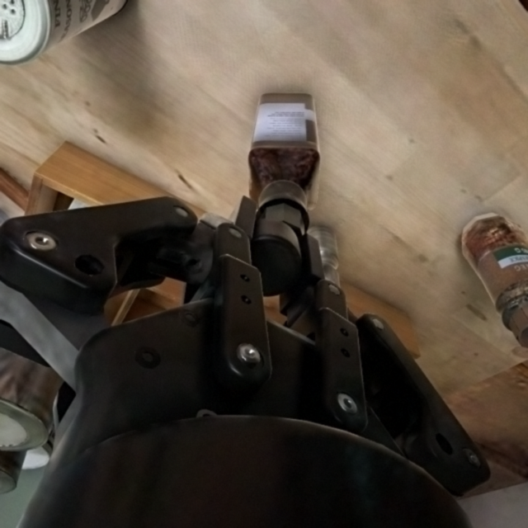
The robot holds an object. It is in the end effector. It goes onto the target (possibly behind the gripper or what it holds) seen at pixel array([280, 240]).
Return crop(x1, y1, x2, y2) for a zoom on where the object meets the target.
crop(210, 180, 340, 310)
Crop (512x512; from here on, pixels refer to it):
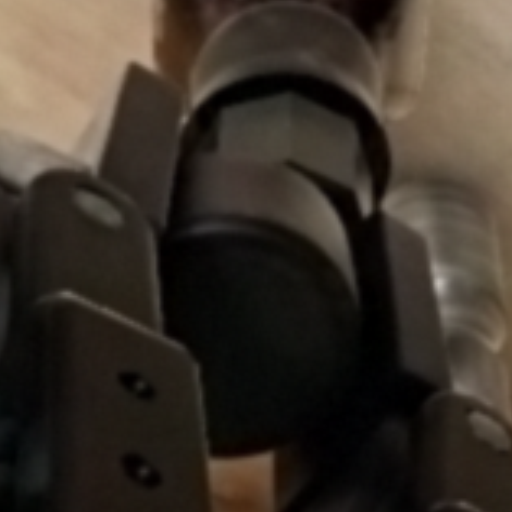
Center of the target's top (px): (278, 238)
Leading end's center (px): (225, 266)
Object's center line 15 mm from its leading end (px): (224, 331)
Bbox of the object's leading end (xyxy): [102, 151, 349, 373]
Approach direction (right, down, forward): [0.05, -0.66, 0.75]
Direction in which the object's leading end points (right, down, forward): [0.01, -0.47, 0.88]
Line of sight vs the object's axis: 25.6°
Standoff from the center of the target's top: 12 mm
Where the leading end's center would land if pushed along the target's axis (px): (230, 199)
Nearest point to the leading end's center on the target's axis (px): (275, 306)
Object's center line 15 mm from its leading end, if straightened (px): (218, 359)
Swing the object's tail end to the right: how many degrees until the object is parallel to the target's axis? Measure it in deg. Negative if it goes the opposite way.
-1.9
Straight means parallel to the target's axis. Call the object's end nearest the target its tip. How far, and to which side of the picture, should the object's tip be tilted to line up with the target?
1.9° to the right
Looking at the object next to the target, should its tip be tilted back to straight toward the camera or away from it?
Its tip should be tilted back toward the camera.
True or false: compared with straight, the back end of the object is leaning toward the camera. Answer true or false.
true
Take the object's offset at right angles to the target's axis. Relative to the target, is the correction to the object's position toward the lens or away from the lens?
Away from the lens
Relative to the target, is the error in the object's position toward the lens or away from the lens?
Toward the lens
